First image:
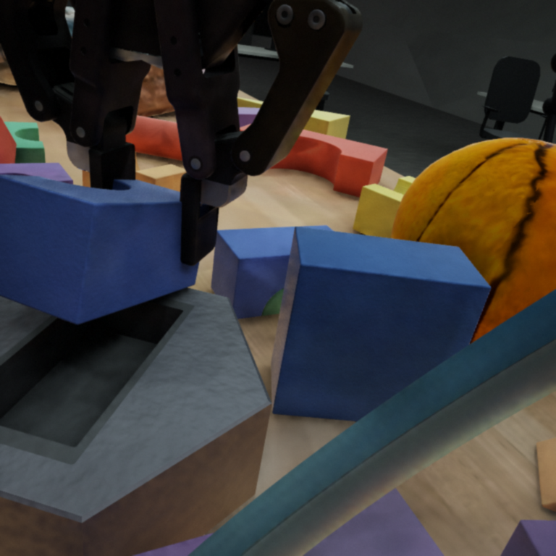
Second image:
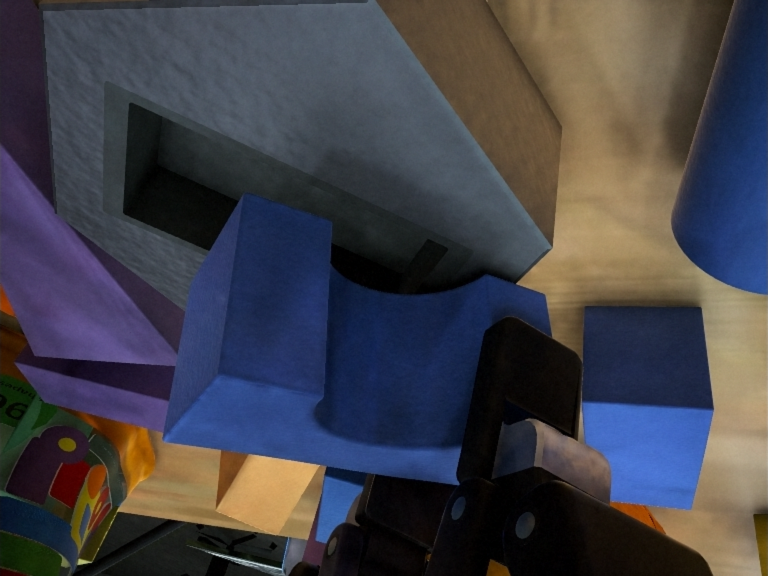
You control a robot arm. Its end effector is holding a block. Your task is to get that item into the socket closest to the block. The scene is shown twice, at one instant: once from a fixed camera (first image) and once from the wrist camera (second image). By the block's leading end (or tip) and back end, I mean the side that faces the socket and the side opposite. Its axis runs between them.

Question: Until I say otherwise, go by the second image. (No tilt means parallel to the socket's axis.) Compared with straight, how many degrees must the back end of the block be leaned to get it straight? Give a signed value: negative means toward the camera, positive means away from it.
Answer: -3°
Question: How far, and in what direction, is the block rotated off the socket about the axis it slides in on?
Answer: 9 degrees clockwise
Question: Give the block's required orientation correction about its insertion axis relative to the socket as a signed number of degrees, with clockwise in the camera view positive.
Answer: -9°
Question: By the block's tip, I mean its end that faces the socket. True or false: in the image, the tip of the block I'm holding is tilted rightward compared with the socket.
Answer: False
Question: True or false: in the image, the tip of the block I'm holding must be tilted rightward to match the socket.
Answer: True
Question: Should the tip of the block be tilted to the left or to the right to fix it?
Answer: The tip should be tilted to the right.
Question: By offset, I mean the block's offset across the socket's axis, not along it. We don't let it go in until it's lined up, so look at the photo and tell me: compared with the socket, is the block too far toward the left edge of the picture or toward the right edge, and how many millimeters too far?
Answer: Toward the right edge, 25.9 mm
